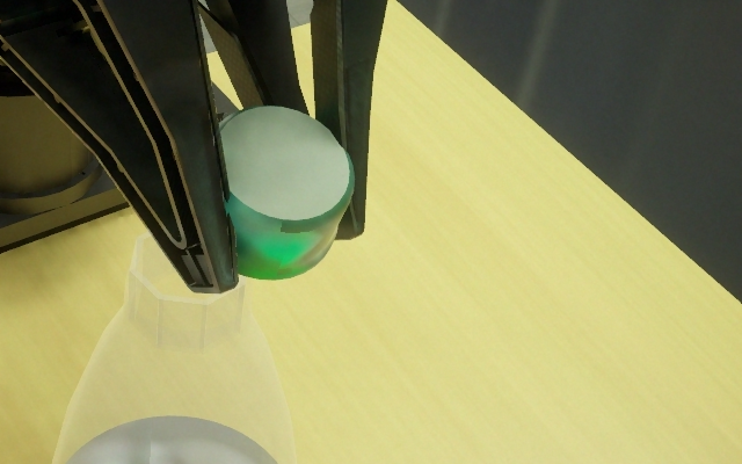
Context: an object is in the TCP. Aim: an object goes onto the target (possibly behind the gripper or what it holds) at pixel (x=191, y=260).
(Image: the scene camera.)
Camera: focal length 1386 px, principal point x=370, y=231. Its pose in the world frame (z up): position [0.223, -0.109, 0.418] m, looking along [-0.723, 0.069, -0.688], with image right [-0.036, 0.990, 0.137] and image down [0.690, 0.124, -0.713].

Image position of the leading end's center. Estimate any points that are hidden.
x=261, y=213

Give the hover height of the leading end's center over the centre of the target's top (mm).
6 mm

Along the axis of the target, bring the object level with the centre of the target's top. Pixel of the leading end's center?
x=258, y=233

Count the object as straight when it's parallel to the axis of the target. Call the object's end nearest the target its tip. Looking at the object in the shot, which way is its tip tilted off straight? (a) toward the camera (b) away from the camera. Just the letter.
b

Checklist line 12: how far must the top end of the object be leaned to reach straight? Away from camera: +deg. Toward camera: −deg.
12°

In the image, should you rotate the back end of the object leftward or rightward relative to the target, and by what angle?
Leftward, 9°

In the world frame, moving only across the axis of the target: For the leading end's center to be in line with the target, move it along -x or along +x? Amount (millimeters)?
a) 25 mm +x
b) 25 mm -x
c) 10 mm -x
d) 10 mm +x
d

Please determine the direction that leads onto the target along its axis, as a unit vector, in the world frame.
[0.00, 0.00, -1.00]

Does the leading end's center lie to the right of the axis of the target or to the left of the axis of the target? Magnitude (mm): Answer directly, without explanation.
right, 13 mm

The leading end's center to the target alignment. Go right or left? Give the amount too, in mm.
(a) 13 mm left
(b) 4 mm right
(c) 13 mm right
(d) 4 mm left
a

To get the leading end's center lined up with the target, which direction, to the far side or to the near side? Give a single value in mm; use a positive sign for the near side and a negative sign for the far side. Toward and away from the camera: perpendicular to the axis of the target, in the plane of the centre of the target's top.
10

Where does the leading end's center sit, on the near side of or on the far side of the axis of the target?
far side

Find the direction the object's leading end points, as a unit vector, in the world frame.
[-0.20, -0.17, -0.97]

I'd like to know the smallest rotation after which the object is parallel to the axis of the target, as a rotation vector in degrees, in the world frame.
[10, -12, 0]
